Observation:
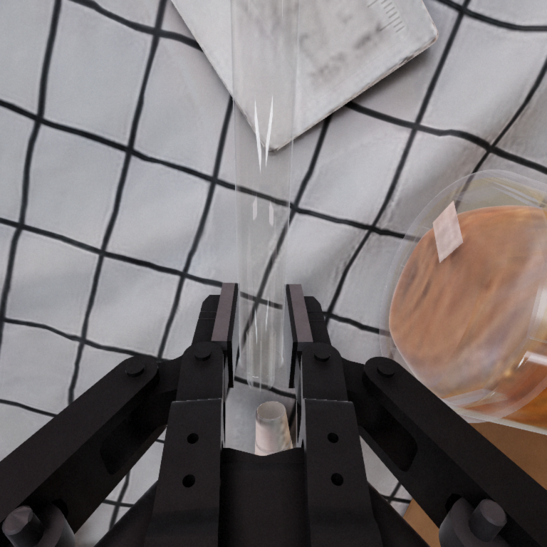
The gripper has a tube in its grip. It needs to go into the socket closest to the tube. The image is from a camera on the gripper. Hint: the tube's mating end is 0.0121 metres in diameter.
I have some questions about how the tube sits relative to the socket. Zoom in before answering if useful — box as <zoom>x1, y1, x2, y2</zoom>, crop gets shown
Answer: <zoom>180, 300, 340, 460</zoom>
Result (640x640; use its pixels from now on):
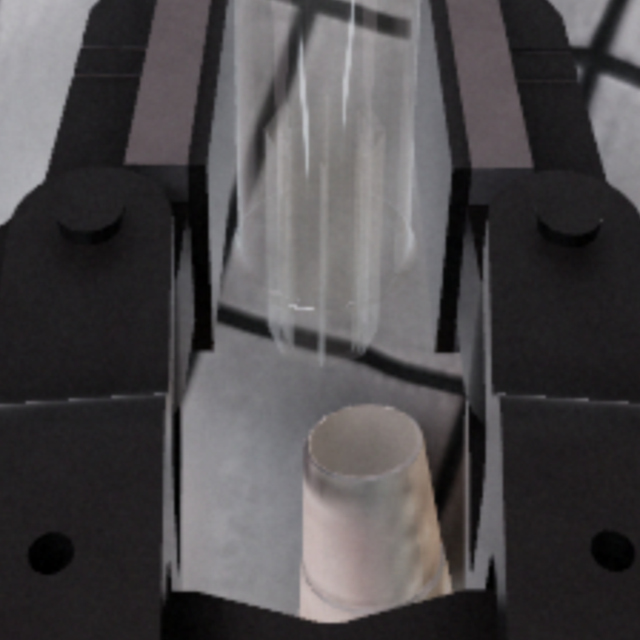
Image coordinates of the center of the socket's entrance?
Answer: (363, 440)
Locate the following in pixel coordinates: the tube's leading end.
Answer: (323, 325)
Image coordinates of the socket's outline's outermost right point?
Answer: (417, 434)
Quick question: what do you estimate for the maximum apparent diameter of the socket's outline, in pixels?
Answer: 107 px
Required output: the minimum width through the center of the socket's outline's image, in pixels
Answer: 69 px
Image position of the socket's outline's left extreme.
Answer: (309, 445)
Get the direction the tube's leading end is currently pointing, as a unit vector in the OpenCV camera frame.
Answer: [-0.03, 0.88, 0.48]
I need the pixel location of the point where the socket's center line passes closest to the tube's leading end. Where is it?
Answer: (352, 310)
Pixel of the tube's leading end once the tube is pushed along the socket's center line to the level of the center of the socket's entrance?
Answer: (334, 456)
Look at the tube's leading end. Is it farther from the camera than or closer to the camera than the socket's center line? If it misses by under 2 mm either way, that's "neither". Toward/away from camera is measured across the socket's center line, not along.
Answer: closer
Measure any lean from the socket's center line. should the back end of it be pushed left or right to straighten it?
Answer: left
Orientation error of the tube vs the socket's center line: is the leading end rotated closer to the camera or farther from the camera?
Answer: farther
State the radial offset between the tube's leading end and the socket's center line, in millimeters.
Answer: 4.4 mm
